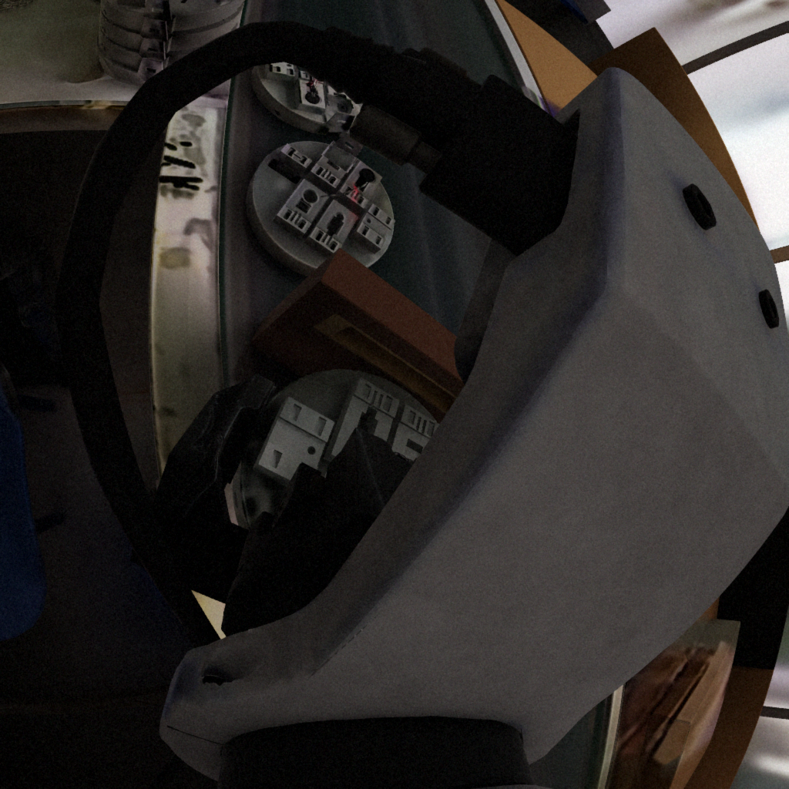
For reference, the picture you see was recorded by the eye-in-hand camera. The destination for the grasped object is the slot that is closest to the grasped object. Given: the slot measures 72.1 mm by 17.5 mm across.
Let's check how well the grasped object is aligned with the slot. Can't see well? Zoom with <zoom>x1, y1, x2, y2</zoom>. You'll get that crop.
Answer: <zoom>300, 260, 520, 480</zoom>
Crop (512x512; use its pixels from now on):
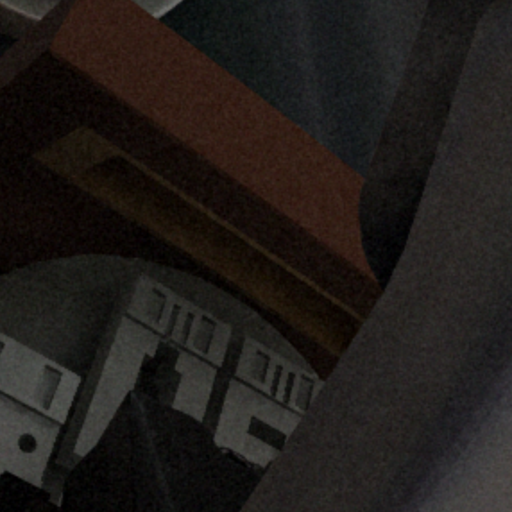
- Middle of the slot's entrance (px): (240, 264)
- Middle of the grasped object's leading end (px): (213, 304)
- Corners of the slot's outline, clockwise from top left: (71, 176), (115, 152), (394, 345), (339, 352)
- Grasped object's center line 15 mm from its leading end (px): (195, 363)
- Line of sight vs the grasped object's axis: 55°
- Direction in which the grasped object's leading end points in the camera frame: [0.24, -0.79, 0.57]
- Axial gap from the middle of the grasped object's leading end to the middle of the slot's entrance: 4.2 mm
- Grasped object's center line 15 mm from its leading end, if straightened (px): (188, 368)
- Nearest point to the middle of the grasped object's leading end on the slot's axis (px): (233, 282)
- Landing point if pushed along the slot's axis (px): (220, 287)

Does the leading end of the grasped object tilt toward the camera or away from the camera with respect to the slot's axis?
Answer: Away

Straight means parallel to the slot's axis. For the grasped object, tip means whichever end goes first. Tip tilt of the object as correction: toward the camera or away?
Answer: As correction, the tip should be tilted 14° toward the camera.

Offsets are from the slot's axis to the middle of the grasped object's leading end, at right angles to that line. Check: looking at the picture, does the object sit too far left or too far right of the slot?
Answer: Too far left

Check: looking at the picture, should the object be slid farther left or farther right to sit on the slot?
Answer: Farther right

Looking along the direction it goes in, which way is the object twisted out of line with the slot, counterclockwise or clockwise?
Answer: It's twisted 7° counterclockwise out of line.

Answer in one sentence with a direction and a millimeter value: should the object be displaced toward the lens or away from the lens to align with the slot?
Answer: It should be displaced 14.8 mm toward the lens.

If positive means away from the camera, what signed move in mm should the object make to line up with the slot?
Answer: -14.8 mm

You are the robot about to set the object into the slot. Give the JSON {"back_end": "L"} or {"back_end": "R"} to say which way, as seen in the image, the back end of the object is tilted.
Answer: {"back_end": "R"}
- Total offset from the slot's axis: 14.9 mm
